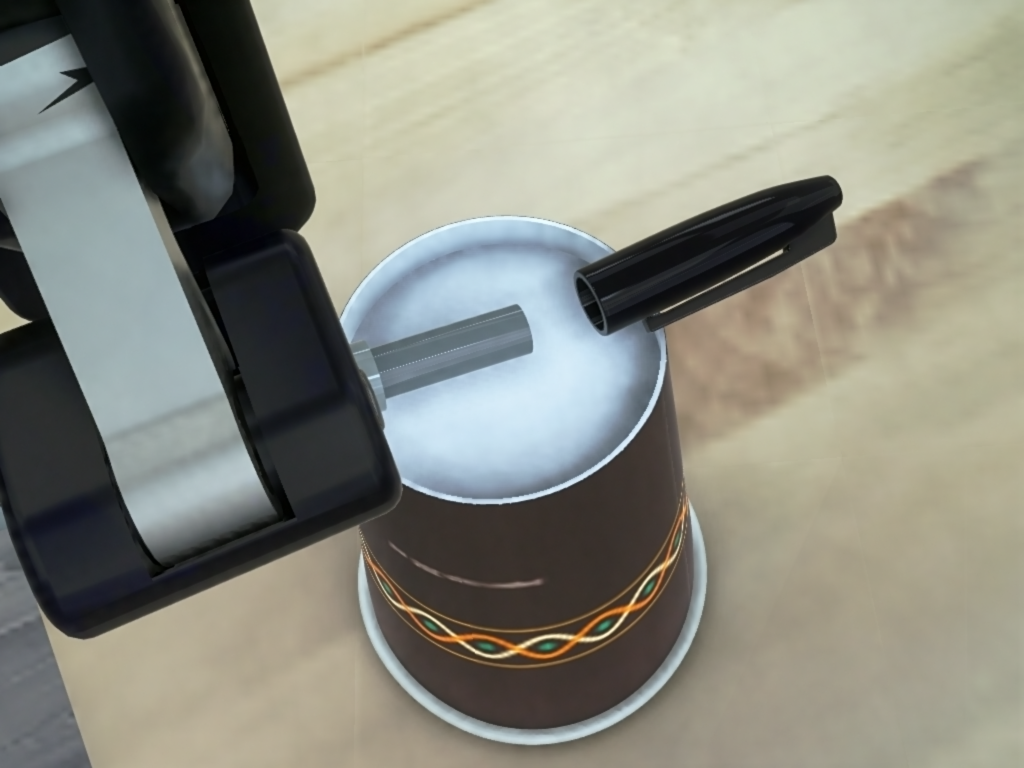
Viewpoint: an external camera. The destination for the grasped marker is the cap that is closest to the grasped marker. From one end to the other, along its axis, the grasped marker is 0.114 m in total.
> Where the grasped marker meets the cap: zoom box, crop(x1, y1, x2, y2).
crop(330, 80, 720, 470)
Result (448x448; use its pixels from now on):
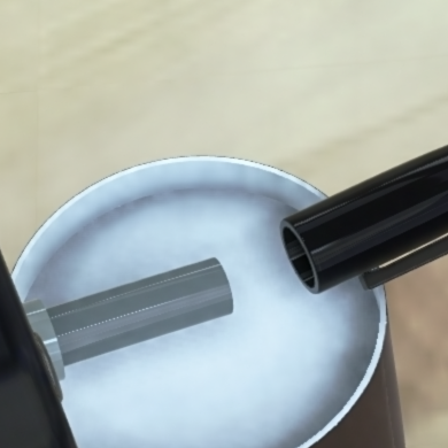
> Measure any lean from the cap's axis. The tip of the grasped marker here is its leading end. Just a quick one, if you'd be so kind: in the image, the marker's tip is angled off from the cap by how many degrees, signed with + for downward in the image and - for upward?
+7°
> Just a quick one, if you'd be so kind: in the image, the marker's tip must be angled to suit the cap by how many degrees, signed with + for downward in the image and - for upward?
-7°
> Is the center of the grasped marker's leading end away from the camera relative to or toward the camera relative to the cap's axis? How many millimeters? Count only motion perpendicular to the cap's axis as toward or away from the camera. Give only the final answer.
Toward, 3.0 mm
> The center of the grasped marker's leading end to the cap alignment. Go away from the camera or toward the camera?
Away
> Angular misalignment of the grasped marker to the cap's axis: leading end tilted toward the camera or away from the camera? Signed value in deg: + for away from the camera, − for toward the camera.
+4
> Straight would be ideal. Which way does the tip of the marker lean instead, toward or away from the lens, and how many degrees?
Away from the lens, 4°
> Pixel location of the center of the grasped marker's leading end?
(221, 285)
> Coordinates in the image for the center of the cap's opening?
(298, 257)
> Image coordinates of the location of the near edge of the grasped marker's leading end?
(229, 282)
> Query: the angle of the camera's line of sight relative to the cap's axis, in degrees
75 degrees
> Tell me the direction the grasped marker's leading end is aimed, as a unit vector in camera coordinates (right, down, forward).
[0.92, -0.30, 0.24]
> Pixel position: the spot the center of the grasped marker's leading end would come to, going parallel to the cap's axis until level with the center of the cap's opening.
(300, 249)
